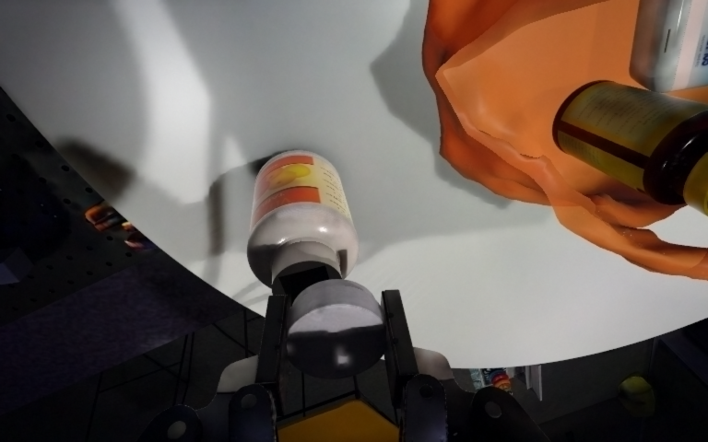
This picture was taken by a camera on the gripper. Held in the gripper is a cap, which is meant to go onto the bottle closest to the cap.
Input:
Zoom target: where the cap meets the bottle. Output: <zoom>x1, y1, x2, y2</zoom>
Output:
<zoom>250, 180, 470, 400</zoom>
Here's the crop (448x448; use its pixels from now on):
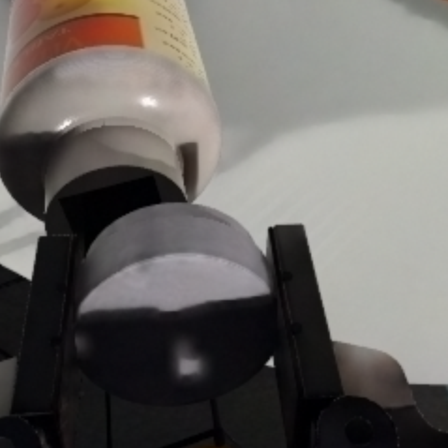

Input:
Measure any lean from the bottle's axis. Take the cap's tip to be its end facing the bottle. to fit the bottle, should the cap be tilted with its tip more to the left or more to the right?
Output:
left

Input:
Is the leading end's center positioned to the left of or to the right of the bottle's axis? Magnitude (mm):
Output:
10.0 mm right

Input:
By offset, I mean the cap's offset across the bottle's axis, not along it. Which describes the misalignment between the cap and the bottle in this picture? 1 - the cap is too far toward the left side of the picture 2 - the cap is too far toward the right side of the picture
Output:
2

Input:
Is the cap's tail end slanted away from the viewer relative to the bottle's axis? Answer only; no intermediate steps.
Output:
no

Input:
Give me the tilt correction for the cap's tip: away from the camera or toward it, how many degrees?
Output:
Toward the camera, 6.5°
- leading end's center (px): [172, 273]
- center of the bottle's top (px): [118, 219]
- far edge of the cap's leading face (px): [178, 335]

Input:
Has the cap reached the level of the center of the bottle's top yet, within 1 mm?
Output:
no
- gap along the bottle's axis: 17.3 mm
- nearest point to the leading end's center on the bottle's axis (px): [123, 281]
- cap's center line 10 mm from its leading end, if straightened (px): [179, 313]
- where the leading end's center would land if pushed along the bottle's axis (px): [162, 213]
